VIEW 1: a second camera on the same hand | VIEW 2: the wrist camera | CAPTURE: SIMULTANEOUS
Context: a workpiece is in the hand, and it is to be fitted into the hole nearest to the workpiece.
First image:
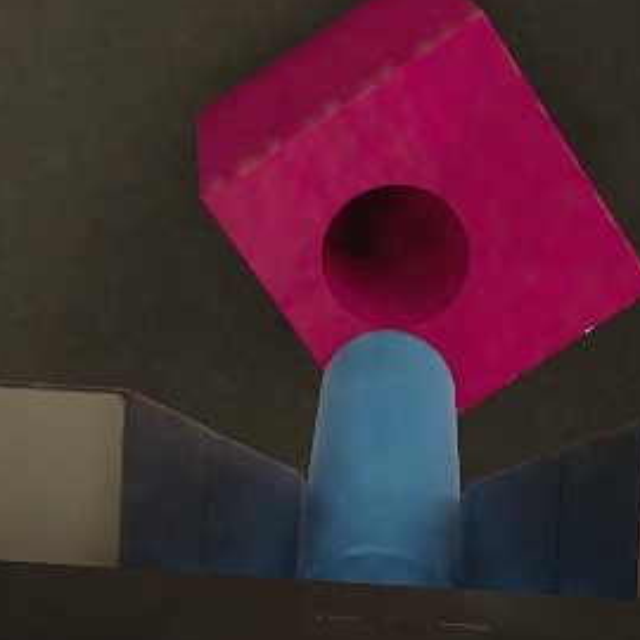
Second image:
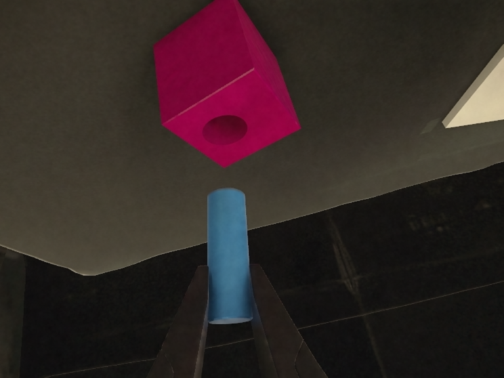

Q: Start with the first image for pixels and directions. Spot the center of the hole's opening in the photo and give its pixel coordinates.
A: (396, 257)
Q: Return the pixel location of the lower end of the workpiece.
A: (388, 390)
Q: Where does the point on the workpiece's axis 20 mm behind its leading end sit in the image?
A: (385, 467)
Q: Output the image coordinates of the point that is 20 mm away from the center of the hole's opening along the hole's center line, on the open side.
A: (416, 307)
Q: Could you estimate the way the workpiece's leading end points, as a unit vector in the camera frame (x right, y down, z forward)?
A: [0.05, -0.28, 0.96]
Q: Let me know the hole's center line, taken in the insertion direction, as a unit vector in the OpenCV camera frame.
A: [-0.09, -0.25, 0.97]
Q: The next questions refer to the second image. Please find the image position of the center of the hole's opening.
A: (225, 131)
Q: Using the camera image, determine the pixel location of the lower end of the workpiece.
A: (226, 195)
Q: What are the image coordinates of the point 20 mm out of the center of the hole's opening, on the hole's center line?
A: (233, 167)
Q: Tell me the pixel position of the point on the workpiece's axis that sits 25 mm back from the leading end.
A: (228, 251)
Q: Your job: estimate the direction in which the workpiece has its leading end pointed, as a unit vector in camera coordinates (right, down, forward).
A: [-0.07, -0.88, 0.47]
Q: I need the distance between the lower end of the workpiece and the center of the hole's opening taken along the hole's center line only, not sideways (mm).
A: 29
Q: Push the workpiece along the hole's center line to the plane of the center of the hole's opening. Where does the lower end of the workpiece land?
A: (215, 142)
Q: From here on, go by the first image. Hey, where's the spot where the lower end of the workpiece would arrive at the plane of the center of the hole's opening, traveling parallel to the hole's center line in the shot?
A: (362, 307)
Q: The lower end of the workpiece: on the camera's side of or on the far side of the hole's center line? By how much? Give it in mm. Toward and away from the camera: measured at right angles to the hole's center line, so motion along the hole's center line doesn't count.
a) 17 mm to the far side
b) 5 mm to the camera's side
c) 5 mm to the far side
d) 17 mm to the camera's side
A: c
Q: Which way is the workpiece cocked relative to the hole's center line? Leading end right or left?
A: Right
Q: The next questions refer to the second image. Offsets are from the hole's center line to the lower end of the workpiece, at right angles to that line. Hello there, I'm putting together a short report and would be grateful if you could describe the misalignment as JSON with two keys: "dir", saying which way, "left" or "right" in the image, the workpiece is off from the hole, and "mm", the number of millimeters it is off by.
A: {"dir": "left", "mm": 5}
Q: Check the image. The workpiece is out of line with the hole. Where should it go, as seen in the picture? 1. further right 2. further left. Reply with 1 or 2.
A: 1
